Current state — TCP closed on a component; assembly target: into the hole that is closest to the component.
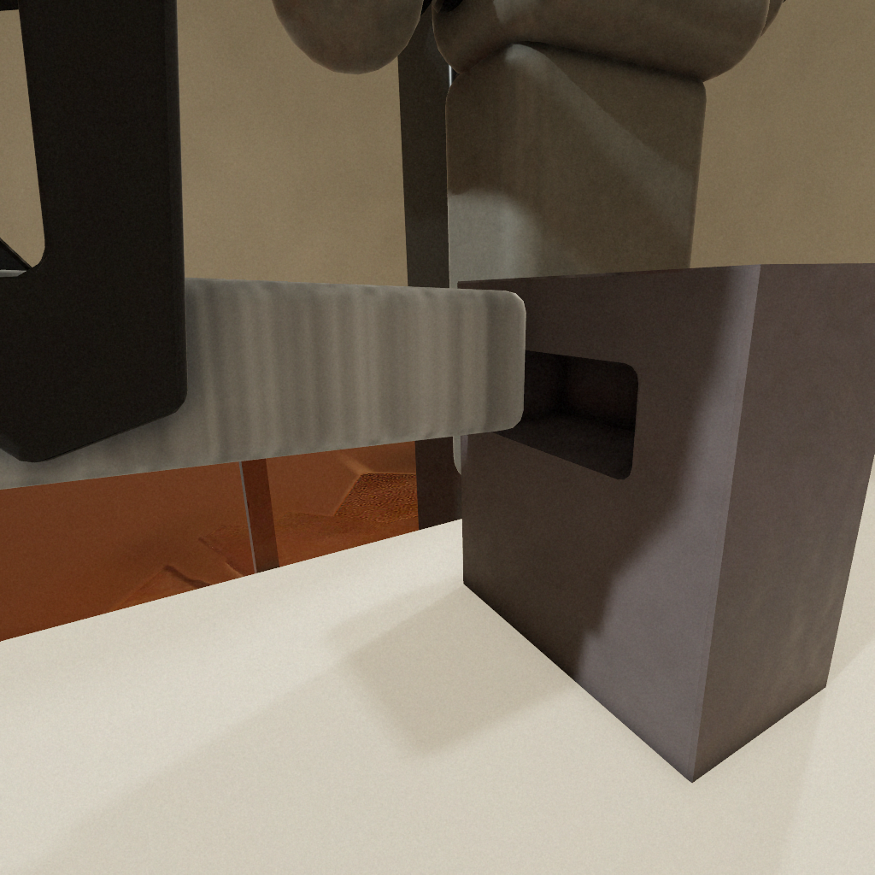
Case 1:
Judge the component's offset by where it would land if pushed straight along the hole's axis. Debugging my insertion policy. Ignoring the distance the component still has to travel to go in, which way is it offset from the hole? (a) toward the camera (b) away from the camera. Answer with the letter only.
a

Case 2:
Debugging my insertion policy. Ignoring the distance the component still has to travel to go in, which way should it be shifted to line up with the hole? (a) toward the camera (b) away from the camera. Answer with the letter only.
b

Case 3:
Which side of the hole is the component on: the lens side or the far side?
the lens side

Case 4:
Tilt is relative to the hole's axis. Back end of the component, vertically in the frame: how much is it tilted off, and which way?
3°, up

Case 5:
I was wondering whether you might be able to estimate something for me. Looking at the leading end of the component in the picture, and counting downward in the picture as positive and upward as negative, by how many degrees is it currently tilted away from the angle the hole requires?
+3°

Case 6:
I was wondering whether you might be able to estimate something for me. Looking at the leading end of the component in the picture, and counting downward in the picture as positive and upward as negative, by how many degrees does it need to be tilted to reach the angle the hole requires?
-3°

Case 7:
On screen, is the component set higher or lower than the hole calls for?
higher

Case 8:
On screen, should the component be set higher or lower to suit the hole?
lower

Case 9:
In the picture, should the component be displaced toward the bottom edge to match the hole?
Yes

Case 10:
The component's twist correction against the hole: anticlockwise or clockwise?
The twist correction is clockwise.

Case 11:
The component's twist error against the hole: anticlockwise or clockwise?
The twist error is anticlockwise.

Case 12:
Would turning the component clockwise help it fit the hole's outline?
Yes.
